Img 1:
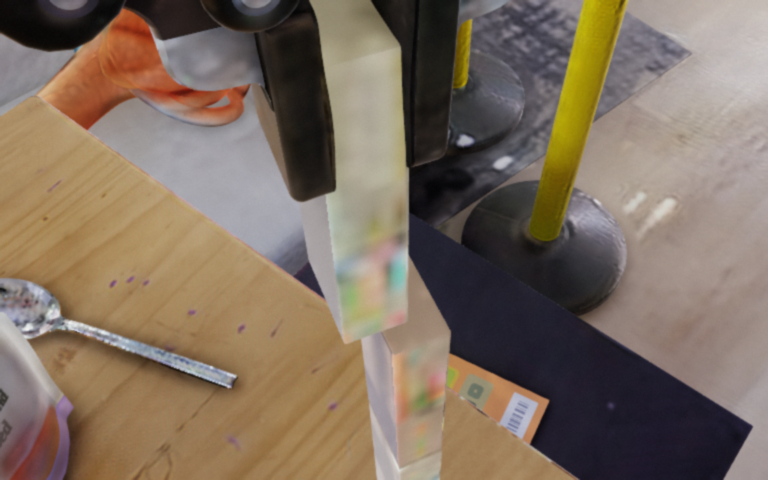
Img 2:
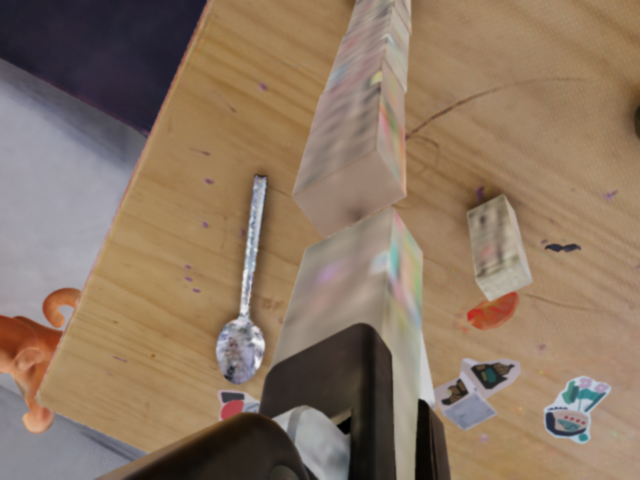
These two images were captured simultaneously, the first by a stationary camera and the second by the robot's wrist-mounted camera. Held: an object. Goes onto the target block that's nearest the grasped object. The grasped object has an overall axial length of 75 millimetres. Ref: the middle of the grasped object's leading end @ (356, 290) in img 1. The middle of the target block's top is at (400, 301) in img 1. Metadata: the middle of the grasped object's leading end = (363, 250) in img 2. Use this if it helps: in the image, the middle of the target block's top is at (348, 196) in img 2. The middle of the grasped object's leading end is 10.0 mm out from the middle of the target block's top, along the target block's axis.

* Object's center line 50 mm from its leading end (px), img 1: (342, 131)
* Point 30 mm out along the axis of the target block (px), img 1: (399, 226)
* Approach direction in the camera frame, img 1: [0.03, 0.59, 0.81]
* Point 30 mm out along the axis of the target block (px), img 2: (337, 263)
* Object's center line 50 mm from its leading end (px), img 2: (343, 397)
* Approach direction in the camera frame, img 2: [0.11, -0.52, 0.85]
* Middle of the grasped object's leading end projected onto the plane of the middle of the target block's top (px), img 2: (365, 229)
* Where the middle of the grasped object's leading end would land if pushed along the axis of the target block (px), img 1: (359, 312)

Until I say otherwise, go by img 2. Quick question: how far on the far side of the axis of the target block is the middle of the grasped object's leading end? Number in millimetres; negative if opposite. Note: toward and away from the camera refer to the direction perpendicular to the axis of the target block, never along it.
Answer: 9

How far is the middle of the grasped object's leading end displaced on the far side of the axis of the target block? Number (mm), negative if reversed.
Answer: 9

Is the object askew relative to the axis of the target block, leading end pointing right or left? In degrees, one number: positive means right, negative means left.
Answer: 1

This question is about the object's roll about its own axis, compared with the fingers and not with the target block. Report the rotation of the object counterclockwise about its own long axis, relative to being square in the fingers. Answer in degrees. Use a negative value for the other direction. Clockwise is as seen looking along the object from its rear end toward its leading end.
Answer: 0

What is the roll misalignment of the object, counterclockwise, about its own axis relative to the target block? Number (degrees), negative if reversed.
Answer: -1

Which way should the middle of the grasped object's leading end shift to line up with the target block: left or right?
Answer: Left

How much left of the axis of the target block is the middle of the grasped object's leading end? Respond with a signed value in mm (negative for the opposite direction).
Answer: -5

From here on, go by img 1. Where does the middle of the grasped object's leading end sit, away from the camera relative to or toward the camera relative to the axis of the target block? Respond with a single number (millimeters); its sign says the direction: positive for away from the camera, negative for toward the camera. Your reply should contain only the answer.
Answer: -2

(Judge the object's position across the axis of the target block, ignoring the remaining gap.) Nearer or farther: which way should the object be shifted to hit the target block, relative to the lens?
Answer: Farther

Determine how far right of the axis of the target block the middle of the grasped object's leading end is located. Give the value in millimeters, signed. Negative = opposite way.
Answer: -10

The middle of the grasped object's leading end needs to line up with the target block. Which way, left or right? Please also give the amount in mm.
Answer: Right, 10 mm
